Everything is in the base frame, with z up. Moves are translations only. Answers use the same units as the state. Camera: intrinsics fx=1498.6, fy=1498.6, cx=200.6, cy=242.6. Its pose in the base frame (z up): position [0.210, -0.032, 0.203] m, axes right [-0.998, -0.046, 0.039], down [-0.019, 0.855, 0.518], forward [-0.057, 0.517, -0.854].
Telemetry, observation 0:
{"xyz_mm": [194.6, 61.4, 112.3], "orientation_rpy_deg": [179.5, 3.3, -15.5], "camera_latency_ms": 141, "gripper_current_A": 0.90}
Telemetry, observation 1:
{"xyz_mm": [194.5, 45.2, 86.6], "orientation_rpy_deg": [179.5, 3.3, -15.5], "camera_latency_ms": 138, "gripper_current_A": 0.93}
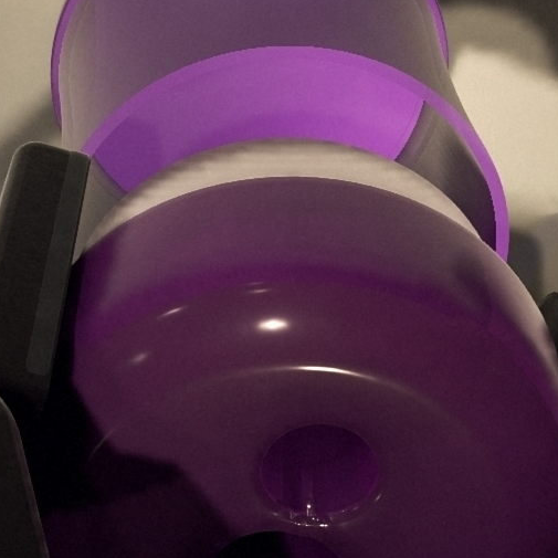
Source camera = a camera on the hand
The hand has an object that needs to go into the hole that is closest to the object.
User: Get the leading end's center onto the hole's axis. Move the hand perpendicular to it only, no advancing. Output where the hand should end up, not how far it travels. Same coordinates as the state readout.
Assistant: [194.6, 41.5, 86.6]
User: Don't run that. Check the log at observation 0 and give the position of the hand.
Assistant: [194.6, 61.4, 112.3]
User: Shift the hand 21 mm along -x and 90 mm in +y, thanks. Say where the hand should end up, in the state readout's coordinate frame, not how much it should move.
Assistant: [173.5, 135.2, 86.6]
